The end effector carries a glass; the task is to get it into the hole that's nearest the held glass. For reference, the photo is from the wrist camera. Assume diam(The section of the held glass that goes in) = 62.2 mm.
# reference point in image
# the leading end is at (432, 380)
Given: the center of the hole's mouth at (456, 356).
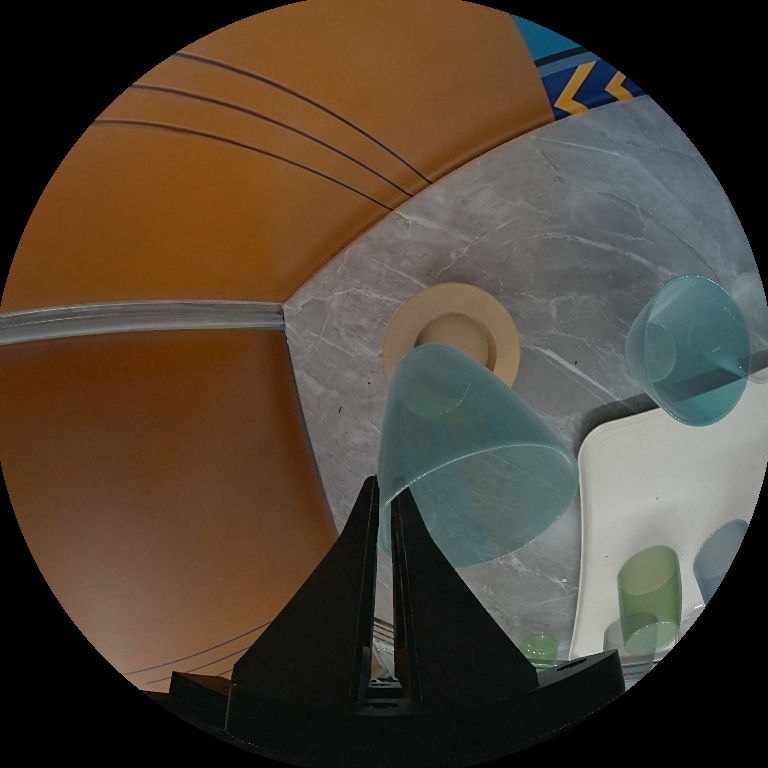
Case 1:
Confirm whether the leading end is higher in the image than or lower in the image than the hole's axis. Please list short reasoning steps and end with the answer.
Leading end at (432, 380), hole at (456, 356)
Gap along the axis ≈ 10.0 mm
Pushed straight in, it lands at (430, 377)
Its miss has a component of 21.2 px down in the image
Scale that way ≈ 1.35 px/mm
Offset = 21.2 / 1.35 = 15.7 mm
Answer: lower
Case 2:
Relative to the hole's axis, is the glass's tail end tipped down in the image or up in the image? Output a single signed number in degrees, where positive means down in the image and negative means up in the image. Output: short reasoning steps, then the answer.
Leading end at (432, 380)
50 mm back along its center line: (448, 422)
If it were straight, that would be at (450, 403)
The difference has a component of 20.6 px down in the image
At about 1.79 px/mm, that's 20.6 / 1.79 = 11.5 mm
Its tail end leans asin(11.5 / 50) = 13° that way, so its leading end points up in the image
Answer: 13
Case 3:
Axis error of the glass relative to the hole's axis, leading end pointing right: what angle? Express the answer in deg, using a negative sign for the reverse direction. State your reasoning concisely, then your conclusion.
Leading end at (432, 380)
50 mm back along its center line: (448, 422)
If it were straight, that would be at (450, 403)
The difference has a component of 0.0 px left
At about 1.82 px/mm, that's 0.0 / 1.82 = 0.0 mm
Its tail end leans asin(0.0 / 50) = 0° that way
Answer: 0
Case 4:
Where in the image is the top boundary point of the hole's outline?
(458, 311)
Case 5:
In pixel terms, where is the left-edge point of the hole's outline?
(412, 355)
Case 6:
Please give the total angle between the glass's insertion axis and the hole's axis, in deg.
13°
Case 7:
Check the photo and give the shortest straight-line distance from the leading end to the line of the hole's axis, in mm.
24.9 mm
